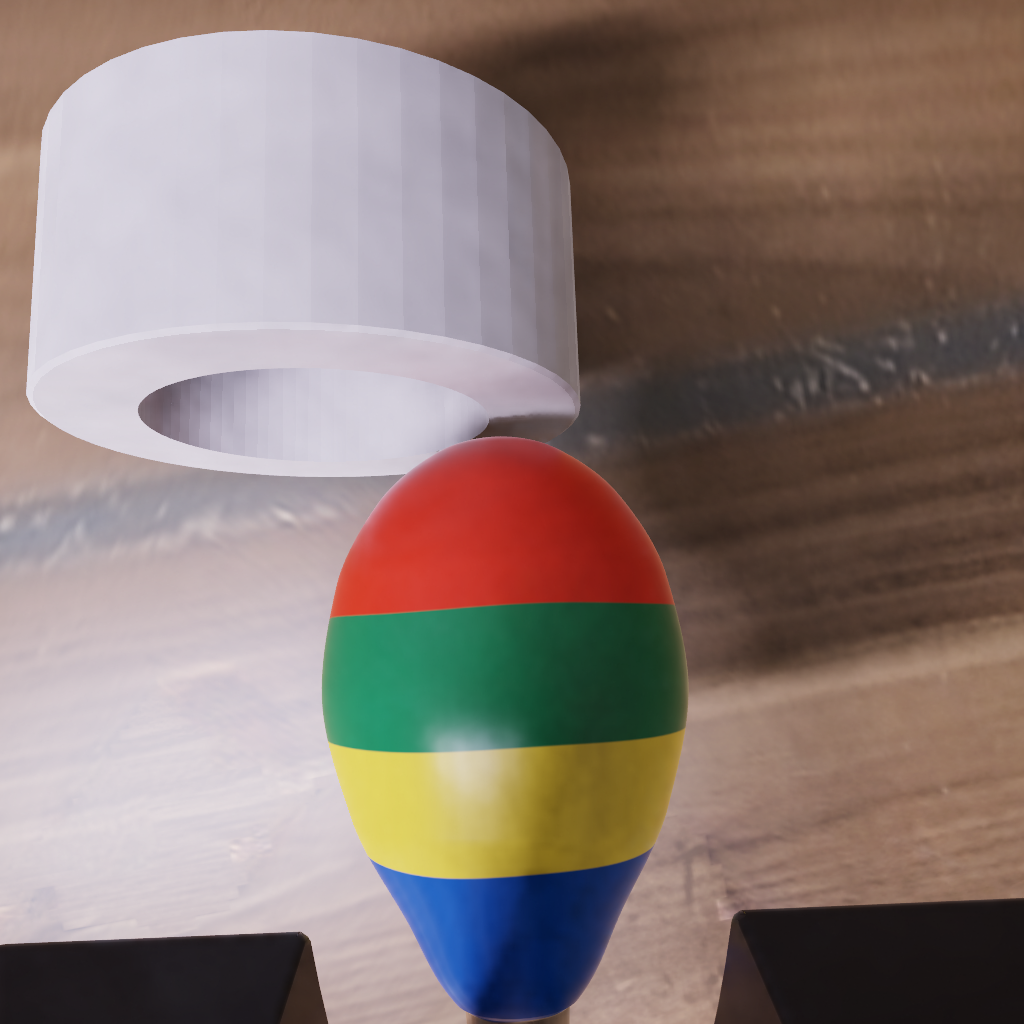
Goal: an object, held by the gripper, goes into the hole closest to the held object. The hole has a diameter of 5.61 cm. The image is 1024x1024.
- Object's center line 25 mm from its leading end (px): (502, 590)

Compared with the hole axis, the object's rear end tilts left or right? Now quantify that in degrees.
1° right
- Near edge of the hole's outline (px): (299, 368)

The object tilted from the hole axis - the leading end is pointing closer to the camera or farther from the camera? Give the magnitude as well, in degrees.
0°
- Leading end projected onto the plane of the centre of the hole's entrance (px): (495, 418)
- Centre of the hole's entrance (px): (320, 423)
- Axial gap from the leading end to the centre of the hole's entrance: 3.7 mm
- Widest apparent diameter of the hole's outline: 350 px
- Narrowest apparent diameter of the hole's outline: 93 px
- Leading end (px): (495, 440)
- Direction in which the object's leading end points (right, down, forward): [-0.04, -0.98, 0.17]
